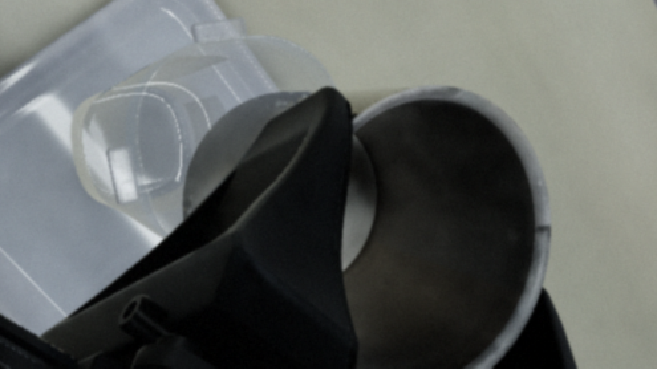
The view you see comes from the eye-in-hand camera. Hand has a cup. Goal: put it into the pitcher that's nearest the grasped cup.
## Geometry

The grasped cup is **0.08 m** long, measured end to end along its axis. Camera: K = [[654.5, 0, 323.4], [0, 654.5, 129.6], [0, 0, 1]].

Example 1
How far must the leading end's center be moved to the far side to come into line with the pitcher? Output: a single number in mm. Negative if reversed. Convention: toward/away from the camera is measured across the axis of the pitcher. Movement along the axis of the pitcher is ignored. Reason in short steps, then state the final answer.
Leading end at (286, 197), pitcher at (253, 147)
Gap along the axis ≈ 10.5 mm
Pushed straight in, it lands at (272, 195)
Its miss has a component of 23.8 px to the far side
Scale that way ≈ 2.68 px/mm
Offset = 23.8 / 2.68 = 8.9 mm
=> -8.9

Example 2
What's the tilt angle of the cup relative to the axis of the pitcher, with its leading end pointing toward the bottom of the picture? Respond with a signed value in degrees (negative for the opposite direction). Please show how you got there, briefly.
Leading end at (286, 197)
50 mm back along its center line: (365, 222)
If it were straight, that would be at (371, 212)
The difference has a component of 10.8 px toward the bottom of the picture
At about 3.85 px/mm, that's 10.8 / 3.85 = 2.8 mm
Its rear end leans asin(2.8 / 50) = 3° that way, so its leading end points toward the top of the picture
=> -3

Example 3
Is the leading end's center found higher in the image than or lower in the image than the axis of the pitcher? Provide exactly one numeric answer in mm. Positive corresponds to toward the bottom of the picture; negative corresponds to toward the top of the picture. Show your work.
Leading end at (286, 197), pitcher at (253, 147)
Gap along the axis ≈ 10.5 mm
Pushed straight in, it lands at (272, 195)
Its miss has a component of 46.5 px toward the bottom of the picture
Scale that way ≈ 2.95 px/mm
Offset = 46.5 / 2.95 = 15.8 mm
=> 15.8

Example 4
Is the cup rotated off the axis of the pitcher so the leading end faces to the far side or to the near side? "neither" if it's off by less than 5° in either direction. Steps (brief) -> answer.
Leading end at (286, 197)
50 mm back along its center line: (365, 222)
If it were straight, that would be at (371, 212)
The difference has a component of 4.4 px to the near side
At about 3.18 px/mm, that's 4.4 / 3.18 = 1.4 mm
Its rear end leans asin(1.4 / 50) = 2° that way, so its leading end points to the far side
=> neither

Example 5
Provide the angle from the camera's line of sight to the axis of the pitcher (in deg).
24
